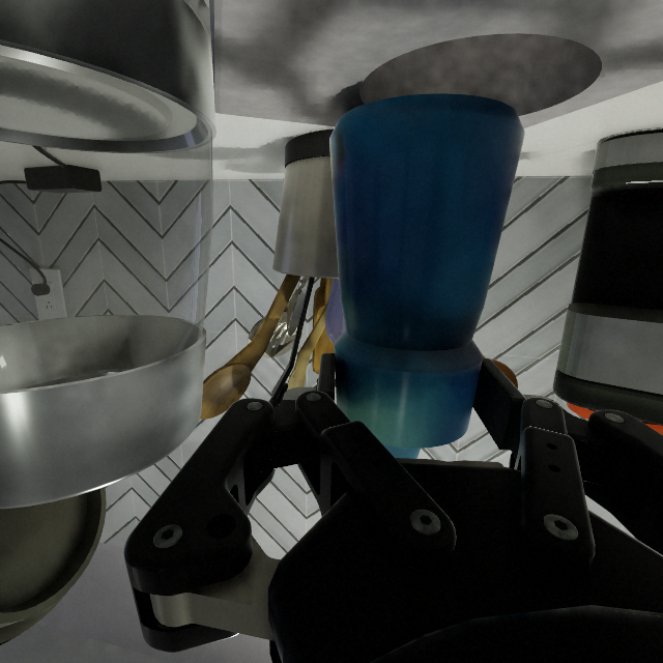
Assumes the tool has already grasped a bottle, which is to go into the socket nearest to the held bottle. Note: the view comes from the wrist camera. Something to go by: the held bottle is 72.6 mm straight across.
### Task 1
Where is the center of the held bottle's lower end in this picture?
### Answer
[423, 126]
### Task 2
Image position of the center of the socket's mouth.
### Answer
[468, 92]
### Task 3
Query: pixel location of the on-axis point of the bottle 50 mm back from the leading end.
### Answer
[412, 257]
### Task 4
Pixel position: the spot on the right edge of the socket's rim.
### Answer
[593, 83]
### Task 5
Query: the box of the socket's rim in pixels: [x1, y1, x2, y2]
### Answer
[360, 33, 601, 124]
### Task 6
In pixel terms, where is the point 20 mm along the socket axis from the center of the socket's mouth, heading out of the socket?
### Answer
[462, 156]
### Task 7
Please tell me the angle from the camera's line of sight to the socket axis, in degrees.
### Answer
72°
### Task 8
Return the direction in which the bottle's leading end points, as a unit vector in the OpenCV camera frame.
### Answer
[0.02, -0.97, -0.25]
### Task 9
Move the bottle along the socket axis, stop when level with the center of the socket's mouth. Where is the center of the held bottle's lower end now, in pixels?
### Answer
[424, 109]
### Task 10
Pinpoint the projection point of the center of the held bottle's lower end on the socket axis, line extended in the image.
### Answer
[466, 110]
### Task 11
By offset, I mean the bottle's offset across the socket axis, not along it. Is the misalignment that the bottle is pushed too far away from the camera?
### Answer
Yes
